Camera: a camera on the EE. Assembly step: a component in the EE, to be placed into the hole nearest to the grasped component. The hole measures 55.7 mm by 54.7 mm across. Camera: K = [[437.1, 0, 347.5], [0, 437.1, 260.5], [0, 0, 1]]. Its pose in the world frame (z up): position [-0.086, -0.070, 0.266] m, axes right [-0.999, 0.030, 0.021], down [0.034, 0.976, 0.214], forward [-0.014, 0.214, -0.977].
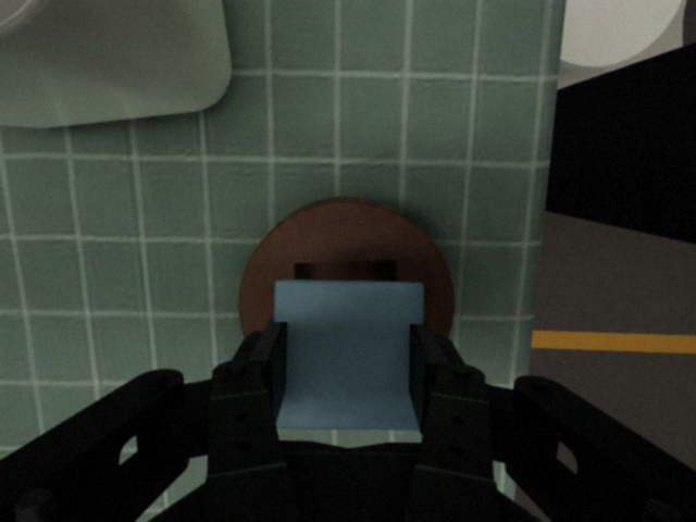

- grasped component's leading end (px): (347, 335)
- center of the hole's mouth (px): (347, 309)
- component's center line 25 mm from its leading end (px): (347, 343)
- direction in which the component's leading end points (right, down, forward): [-0.01, 0.04, 1.00]
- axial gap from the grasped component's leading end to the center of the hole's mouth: 42.6 mm
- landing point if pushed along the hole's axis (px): (345, 306)
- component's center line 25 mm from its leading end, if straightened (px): (348, 359)
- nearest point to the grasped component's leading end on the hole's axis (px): (348, 339)
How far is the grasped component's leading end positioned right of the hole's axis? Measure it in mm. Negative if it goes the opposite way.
-0.7
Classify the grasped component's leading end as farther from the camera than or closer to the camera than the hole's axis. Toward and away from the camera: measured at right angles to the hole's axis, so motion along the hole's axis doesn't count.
closer
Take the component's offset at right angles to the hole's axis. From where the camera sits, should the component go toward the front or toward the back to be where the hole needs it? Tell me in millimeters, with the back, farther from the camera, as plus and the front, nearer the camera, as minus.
+1.9 mm
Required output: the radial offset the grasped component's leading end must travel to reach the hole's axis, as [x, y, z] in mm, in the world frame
[-0.7, 1.9, 0.0]
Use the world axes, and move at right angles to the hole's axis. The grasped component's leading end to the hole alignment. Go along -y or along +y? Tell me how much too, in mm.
1.9 mm +y
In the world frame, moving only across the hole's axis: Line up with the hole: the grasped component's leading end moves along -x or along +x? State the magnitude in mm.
0.7 mm -x
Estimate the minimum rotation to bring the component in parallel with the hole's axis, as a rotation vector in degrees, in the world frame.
[-15, 0, 0]
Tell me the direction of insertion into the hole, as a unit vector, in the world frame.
[0.00, 0.00, -1.00]
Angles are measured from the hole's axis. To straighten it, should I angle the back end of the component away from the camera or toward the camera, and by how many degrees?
Away from the camera, 14.7 degrees
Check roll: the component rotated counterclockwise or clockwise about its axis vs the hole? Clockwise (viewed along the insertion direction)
clockwise
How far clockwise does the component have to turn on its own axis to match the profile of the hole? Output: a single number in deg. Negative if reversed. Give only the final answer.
-3.0
